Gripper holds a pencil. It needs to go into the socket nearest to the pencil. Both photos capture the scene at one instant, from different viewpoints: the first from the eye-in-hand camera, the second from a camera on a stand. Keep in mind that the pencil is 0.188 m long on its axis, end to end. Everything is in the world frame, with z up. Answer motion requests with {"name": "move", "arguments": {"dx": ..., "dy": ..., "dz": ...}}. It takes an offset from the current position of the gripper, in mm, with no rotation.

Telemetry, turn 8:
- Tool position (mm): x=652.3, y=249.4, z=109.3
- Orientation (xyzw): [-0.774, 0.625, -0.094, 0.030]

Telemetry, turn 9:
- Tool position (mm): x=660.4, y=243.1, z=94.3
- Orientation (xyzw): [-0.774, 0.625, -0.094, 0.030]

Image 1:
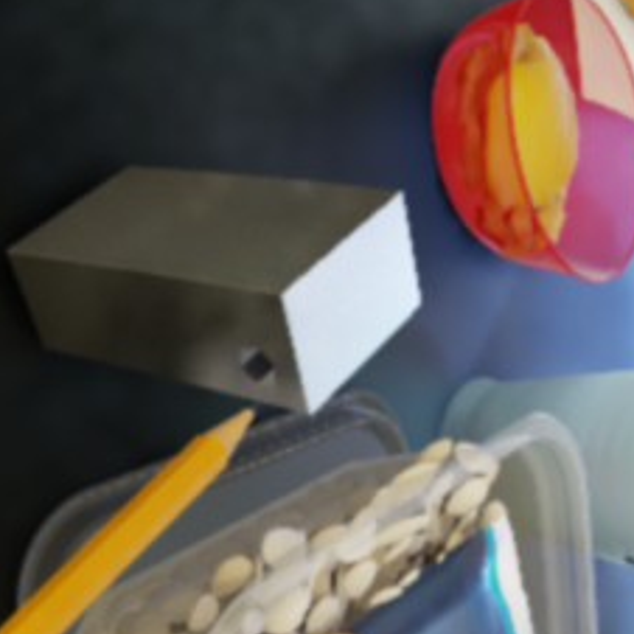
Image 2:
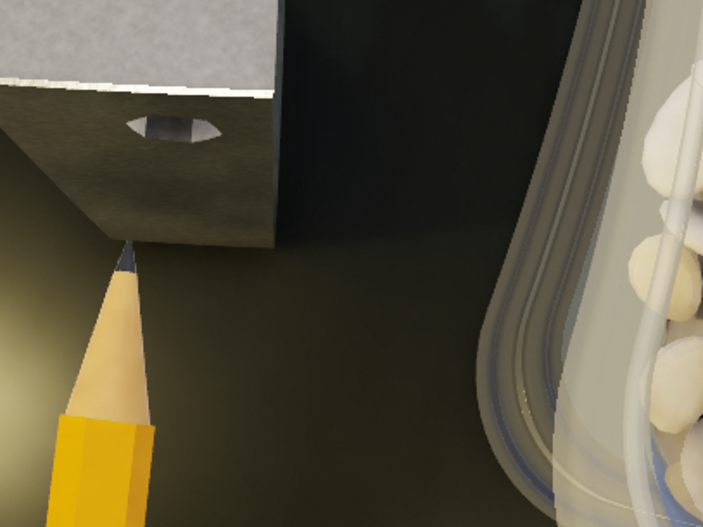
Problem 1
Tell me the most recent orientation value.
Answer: [-0.774, 0.625, -0.094, 0.030]
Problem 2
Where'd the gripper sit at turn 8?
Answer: x=652.3, y=249.4, z=109.3
